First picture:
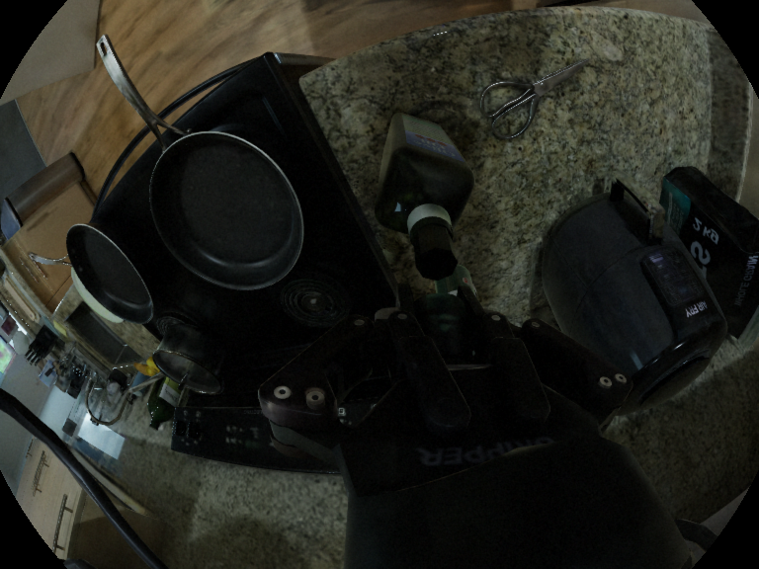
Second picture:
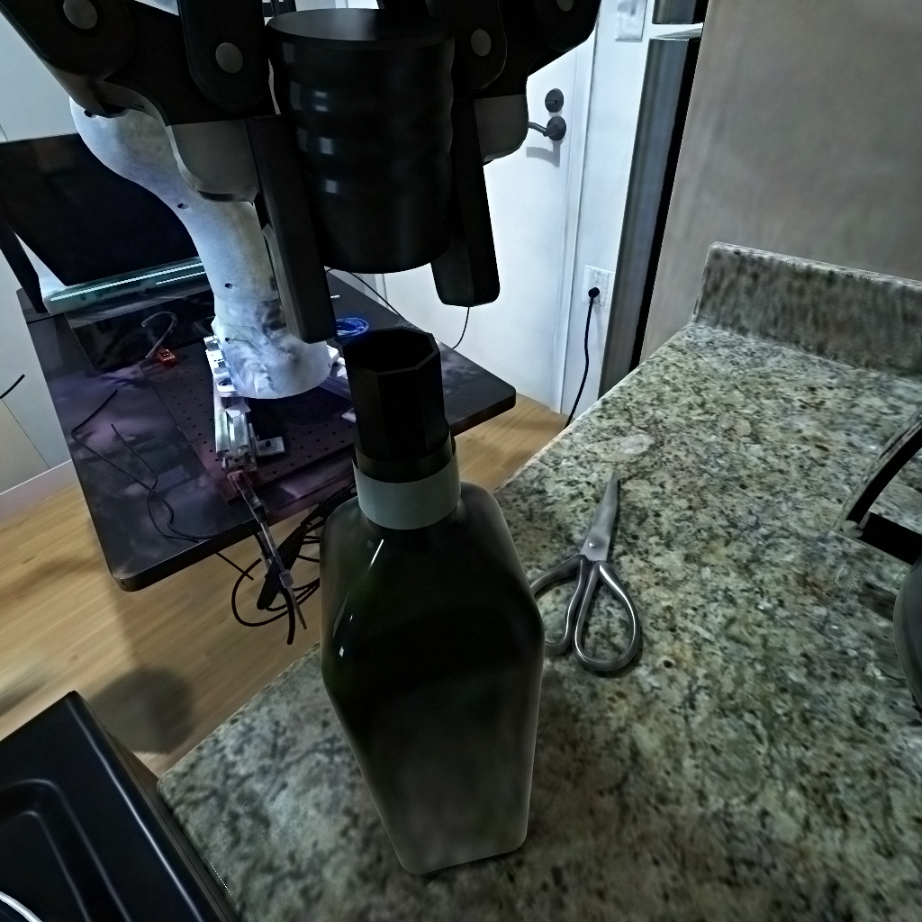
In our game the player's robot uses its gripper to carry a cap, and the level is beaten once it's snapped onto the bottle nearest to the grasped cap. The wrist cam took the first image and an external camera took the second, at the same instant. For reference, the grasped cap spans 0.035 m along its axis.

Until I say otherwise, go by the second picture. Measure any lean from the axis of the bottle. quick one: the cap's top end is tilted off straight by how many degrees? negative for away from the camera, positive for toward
+7°

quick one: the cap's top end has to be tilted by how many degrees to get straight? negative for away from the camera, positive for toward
-7°

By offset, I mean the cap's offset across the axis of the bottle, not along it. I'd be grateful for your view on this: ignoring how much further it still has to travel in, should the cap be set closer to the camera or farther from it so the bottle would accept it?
farther

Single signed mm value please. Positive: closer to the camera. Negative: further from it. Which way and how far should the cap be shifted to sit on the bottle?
-7.9

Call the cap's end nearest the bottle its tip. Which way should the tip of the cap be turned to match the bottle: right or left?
Right
